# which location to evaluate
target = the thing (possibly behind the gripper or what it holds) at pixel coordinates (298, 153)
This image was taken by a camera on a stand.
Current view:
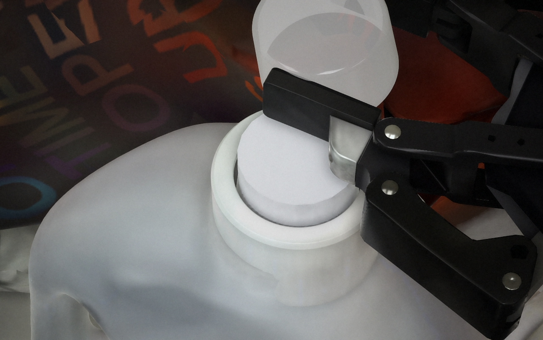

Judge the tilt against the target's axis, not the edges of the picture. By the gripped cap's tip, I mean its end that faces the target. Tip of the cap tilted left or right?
Right
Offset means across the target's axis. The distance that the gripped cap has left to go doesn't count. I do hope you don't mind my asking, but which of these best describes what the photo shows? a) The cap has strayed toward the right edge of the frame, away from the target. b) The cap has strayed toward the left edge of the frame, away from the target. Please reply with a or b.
a
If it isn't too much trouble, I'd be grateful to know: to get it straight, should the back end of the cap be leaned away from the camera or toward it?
Away
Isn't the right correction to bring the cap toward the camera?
Yes
